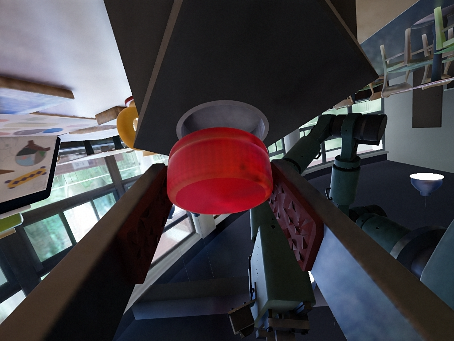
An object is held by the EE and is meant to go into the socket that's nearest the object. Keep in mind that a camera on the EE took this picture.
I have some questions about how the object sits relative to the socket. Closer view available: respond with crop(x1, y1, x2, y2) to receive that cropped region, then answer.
crop(130, 0, 360, 230)
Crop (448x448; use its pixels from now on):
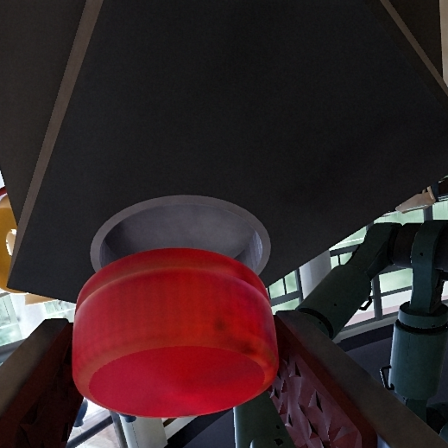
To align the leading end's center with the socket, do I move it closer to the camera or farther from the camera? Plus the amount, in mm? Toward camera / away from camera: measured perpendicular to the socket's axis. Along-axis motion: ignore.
Farther, 8.3 mm
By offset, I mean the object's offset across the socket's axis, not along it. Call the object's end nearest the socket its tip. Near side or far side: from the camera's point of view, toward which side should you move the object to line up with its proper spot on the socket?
Far side
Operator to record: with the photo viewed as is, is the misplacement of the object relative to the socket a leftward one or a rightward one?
Leftward
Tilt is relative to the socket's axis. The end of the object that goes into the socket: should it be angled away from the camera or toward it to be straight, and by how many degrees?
Toward the camera, 8.5°
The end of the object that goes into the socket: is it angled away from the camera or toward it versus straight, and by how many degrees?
Away from the camera, 8.5°
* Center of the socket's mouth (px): [181, 263]
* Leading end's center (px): [174, 316]
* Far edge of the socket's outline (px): [182, 302]
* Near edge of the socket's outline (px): [179, 203]
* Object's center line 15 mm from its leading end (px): [177, 378]
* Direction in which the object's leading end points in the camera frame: [-0.07, -0.84, 0.53]
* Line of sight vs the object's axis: 55.0°
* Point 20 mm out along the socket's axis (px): [185, 332]
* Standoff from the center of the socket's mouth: 19.6 mm
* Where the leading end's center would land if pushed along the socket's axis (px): [170, 244]
